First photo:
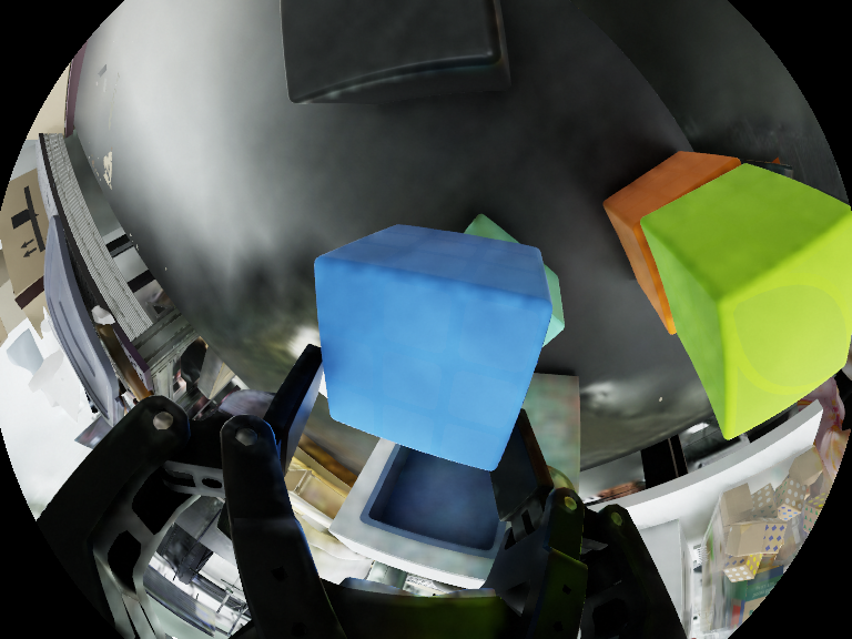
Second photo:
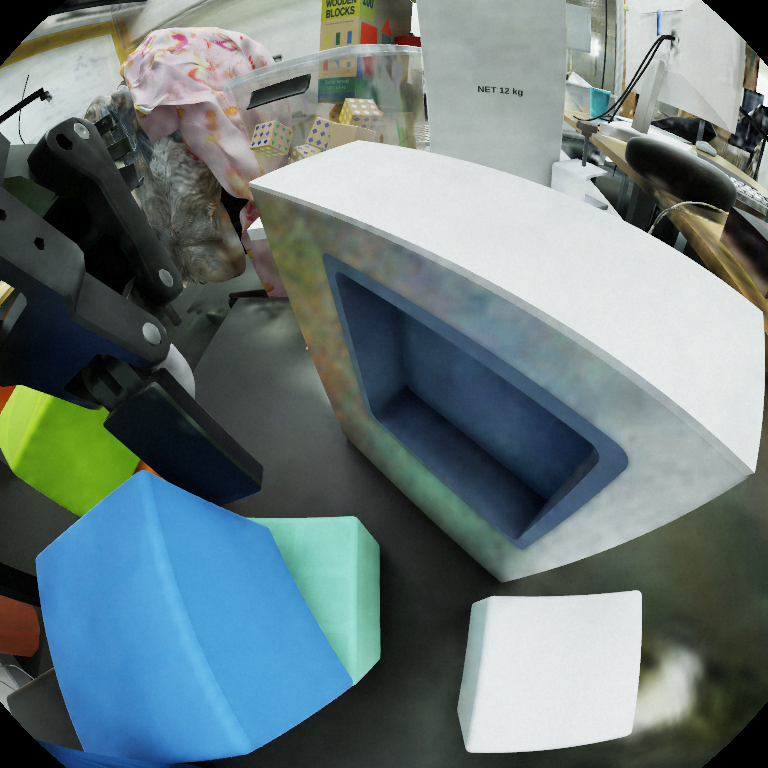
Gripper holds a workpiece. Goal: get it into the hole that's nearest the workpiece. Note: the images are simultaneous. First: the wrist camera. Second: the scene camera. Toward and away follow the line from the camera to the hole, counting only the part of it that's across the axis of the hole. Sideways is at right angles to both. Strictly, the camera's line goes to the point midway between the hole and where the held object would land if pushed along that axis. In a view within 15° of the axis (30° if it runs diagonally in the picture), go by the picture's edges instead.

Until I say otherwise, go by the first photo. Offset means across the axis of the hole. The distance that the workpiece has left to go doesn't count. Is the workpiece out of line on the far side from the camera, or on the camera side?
On the far side from the camera, 7.1 mm.
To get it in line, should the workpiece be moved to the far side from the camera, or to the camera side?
To the camera side, 7.1 mm.
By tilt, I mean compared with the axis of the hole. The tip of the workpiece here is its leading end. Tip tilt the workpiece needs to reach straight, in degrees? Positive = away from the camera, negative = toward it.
+2°
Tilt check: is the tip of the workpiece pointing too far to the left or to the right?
left
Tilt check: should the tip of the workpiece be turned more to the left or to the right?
right
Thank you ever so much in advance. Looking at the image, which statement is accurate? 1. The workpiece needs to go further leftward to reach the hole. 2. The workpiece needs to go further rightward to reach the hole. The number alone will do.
1
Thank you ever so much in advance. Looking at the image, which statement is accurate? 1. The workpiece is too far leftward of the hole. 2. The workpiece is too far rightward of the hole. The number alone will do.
2
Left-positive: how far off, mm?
-2.2 mm
